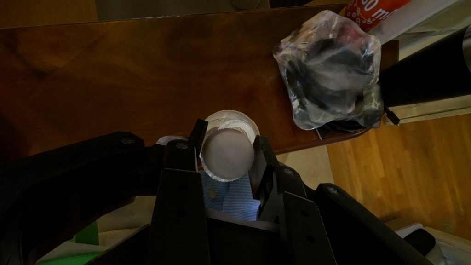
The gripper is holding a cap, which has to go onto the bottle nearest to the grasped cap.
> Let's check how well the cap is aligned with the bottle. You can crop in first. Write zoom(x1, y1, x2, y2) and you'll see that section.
zoom(140, 100, 270, 230)
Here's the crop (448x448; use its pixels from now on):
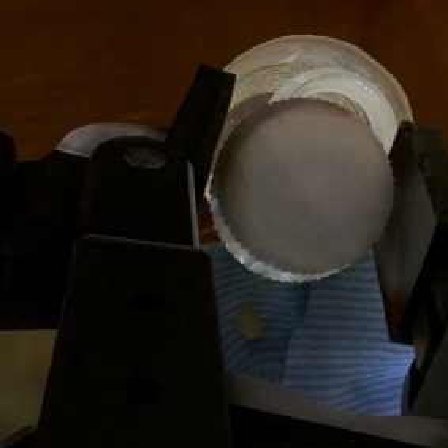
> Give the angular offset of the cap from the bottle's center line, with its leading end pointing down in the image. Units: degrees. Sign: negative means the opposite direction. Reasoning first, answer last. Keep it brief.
Leading end at (294, 197)
10 mm back along its center line: (302, 187)
If it were straight, that would be at (300, 198)
The difference has a component of 11.4 px up in the image
At about 6.03 px/mm, that's 11.4 / 6.03 = 1.9 mm
Its tail end leans asin(1.9 / 10) = 11° that way, so its leading end points down in the image
Final answer: 11
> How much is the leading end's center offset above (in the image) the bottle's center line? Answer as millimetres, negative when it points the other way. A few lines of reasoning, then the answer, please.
Leading end at (294, 197), bottle at (340, 132)
Gap along the axis ≈ 17.8 mm
Pushed straight on, it lands at (284, 195)
Its miss has a component of 63.3 px down in the image
Scale that way ≈ 4.81 px/mm
Offset = 63.3 / 4.81 = 13.2 mm
Final answer: -13.2
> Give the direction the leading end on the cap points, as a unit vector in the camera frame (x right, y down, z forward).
[-0.19, 0.28, 0.94]
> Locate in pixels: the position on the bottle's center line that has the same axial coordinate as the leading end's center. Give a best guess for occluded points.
(357, 125)
